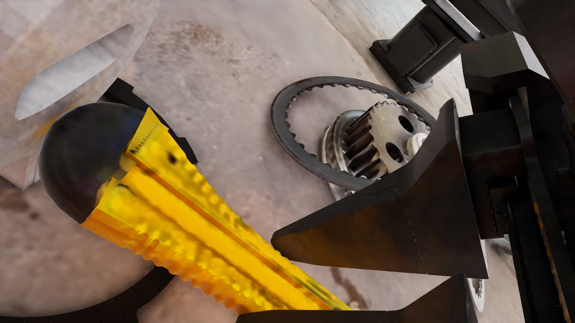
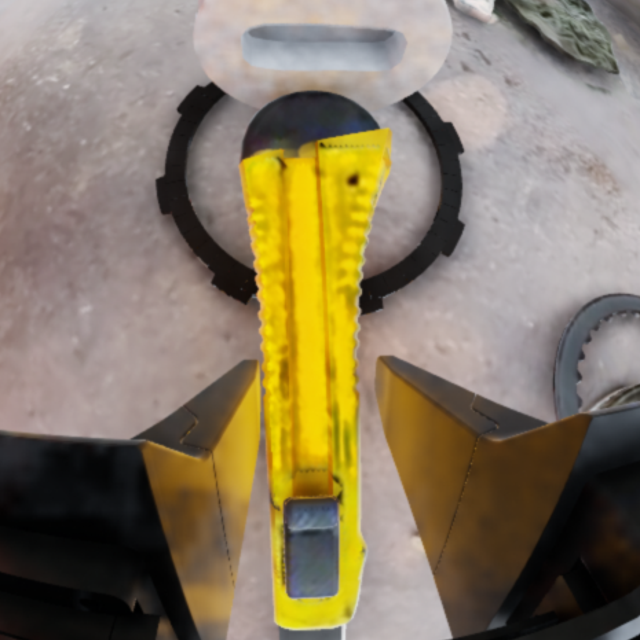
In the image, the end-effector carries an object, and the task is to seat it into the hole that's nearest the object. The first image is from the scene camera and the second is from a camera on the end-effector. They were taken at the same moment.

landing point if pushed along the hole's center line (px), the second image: (310, 95)
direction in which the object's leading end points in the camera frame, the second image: [-0.03, -0.99, 0.11]
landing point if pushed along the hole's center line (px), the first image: (58, 118)
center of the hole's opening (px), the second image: (324, 48)
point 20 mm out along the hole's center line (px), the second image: (329, 105)
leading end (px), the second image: (311, 96)
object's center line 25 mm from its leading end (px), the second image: (316, 167)
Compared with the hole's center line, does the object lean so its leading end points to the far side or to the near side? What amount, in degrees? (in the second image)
near side, 3°
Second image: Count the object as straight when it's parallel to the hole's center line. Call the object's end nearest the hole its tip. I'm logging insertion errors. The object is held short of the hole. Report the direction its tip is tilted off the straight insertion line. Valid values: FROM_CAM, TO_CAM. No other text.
TO_CAM
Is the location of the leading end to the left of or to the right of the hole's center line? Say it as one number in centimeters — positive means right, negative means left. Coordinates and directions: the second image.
-0.48
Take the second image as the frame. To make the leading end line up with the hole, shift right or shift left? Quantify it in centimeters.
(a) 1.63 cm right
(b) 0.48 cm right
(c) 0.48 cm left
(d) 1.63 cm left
b
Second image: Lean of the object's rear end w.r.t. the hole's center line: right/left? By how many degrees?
right, 1°
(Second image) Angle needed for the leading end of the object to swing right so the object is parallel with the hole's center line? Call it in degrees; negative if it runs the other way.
+1
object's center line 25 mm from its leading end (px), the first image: (129, 172)
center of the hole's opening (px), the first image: (81, 68)
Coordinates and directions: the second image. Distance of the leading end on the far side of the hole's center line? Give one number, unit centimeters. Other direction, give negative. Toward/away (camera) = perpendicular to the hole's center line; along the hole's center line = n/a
+2.04
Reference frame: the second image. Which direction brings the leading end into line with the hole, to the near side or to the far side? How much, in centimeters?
near side, 2.04 cm
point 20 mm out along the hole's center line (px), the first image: (143, 115)
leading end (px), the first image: (59, 119)
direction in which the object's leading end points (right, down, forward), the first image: [-0.74, -0.63, -0.23]
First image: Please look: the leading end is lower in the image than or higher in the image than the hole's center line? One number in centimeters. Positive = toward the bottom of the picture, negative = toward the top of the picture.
+1.50
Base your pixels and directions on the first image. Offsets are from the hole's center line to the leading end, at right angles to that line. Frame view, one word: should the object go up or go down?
up
